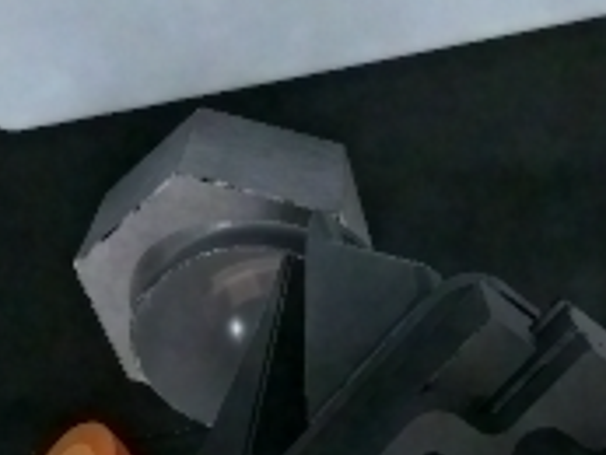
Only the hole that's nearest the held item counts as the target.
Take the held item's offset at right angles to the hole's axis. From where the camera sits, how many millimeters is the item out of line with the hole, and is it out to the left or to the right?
8.6 mm, to the right
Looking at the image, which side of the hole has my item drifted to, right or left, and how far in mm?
Right, 8.6 mm
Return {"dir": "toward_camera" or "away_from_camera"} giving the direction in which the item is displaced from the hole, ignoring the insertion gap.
{"dir": "toward_camera"}
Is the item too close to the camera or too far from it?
Too close
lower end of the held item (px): [272, 265]
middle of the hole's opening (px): [228, 302]
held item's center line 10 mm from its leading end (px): [268, 295]
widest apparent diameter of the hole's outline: 200 px
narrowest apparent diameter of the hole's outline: 151 px
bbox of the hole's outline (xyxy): [128, 222, 328, 374]
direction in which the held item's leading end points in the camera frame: [0.03, -0.53, 0.85]
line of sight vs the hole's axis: 41°
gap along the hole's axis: 0.0078 m
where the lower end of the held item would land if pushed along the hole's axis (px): [275, 245]
